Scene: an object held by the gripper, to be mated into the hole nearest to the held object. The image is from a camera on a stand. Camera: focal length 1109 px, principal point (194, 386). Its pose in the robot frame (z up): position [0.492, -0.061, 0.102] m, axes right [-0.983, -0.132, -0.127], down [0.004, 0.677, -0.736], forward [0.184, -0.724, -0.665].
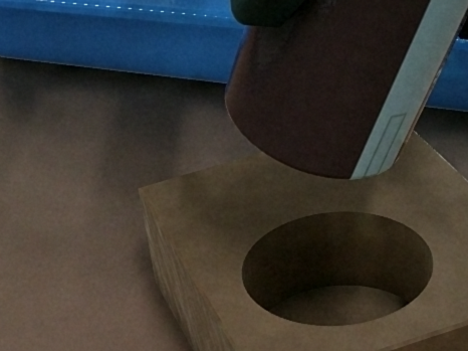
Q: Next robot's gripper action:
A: Tilt the object's top 22° left and 5° farther from the camera, pivoting on its bottom. Move the object 2.5 mm right and 3.5 mm closer to the camera. Then slide it straight in.
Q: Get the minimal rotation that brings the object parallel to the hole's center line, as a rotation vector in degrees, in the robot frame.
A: [3, 22, 0]
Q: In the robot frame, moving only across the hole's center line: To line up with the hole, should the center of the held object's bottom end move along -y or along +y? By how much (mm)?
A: 3.3 mm +y
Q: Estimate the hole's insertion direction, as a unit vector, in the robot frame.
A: [0.00, 0.00, -1.00]
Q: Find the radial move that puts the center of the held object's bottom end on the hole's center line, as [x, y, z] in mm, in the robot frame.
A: [-2.8, 3.3, 0.0]
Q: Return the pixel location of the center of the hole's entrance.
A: (336, 265)
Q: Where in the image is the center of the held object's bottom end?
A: (312, 121)
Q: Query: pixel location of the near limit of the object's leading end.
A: (312, 178)
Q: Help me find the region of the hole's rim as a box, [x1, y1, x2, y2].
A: [242, 211, 433, 326]
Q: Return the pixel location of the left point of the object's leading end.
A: (222, 99)
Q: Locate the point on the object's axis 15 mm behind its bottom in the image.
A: (344, 41)
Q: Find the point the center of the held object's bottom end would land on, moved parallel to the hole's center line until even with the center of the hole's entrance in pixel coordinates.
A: (321, 254)
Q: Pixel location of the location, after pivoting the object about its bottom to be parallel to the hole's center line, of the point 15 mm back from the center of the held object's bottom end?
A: (307, 34)
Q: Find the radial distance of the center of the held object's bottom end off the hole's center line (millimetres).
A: 4.3
